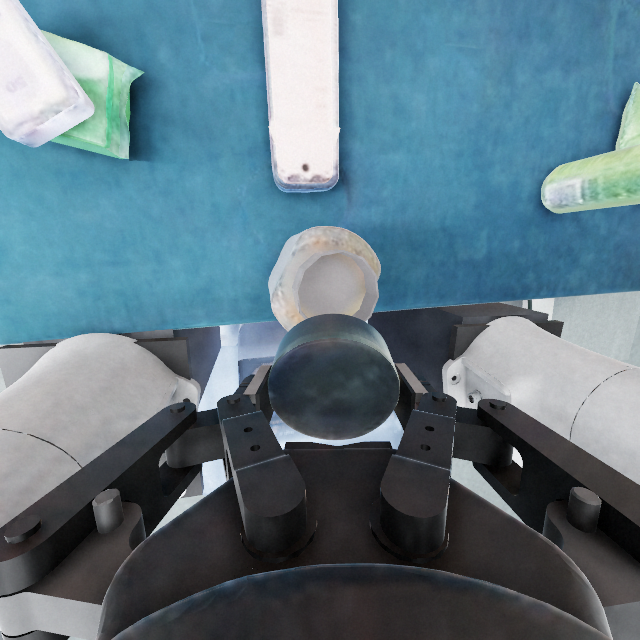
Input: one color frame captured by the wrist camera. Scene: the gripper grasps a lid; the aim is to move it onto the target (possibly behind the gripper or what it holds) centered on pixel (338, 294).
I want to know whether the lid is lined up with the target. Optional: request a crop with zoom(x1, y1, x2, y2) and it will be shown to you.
zoom(190, 170, 450, 430)
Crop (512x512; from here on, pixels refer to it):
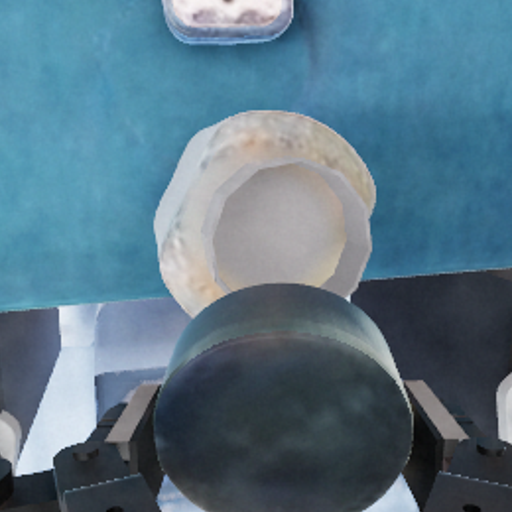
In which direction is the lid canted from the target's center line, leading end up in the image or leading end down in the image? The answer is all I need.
up
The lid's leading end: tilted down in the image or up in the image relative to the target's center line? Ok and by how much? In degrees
up, 12.3 degrees
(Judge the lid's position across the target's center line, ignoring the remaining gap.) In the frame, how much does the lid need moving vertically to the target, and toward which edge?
32.1 mm, toward the top edge
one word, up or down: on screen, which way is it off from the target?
down
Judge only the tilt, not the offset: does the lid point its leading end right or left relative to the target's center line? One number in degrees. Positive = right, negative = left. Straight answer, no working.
+12.4
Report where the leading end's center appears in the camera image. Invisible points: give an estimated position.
(280, 382)
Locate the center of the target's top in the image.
(292, 244)
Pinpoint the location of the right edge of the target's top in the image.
(372, 241)
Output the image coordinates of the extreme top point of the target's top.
(294, 157)
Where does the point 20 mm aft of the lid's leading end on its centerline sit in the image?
(282, 431)
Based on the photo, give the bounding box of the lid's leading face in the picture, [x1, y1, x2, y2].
[169, 282, 392, 467]
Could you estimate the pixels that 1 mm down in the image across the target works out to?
3.1
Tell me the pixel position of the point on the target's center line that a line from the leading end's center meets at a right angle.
(328, 265)
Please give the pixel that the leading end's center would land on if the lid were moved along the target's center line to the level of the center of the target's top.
(254, 340)
